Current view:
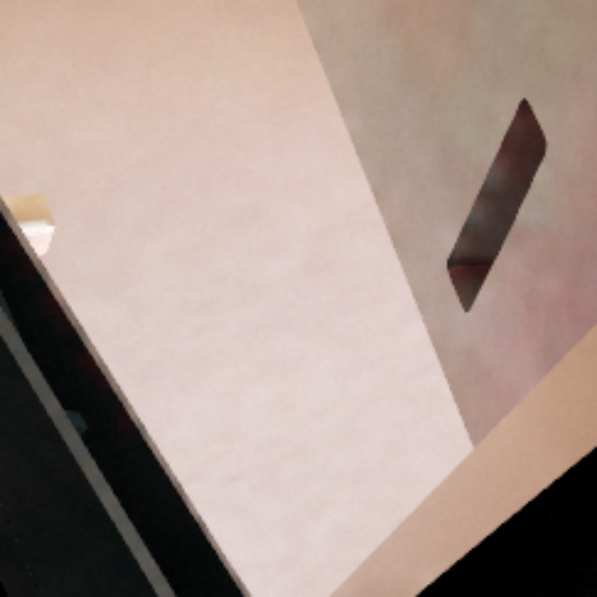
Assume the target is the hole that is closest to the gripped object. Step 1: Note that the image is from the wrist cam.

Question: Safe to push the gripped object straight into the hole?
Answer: No. Swing the gripped object's back end 3.5° up in the image and 3.2° away from the camera, pivoting on its leading end. Twist it 3.4° counterclockwise, as seen from its back end. Move the gripped object 0.7 mm away from the camera. Then slide it straight in.
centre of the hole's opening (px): [495, 209]
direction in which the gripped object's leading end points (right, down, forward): [0.93, -0.06, 0.37]
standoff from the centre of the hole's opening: 27.5 mm
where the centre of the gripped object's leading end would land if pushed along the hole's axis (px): [499, 199]
